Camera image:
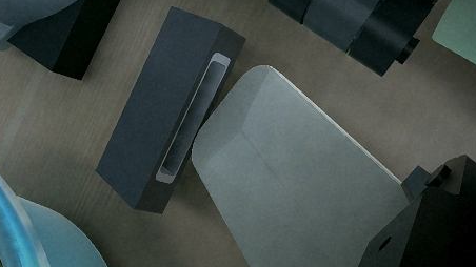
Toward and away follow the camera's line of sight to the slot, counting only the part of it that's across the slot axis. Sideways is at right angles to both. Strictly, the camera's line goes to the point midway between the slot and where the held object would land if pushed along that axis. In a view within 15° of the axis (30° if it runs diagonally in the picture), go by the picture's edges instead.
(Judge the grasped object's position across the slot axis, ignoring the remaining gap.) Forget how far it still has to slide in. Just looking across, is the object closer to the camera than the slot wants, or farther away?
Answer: farther away
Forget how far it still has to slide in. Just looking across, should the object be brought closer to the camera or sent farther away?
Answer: closer
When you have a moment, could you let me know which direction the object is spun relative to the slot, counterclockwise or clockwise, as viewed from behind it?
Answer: Clockwise
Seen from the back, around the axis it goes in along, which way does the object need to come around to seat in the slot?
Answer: Counterclockwise
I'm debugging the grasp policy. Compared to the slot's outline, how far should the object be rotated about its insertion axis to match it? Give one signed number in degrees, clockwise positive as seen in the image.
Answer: -5°
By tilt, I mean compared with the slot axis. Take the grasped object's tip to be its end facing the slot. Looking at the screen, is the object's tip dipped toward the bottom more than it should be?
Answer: No
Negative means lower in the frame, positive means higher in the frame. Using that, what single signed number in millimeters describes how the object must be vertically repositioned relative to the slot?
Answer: -11.4 mm
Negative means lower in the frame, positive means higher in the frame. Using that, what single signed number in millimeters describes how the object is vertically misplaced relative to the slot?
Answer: +11.4 mm
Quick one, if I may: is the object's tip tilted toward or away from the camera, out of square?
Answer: Away
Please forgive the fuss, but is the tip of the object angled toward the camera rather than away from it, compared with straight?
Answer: No
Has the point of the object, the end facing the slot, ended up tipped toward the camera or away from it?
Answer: Away from it
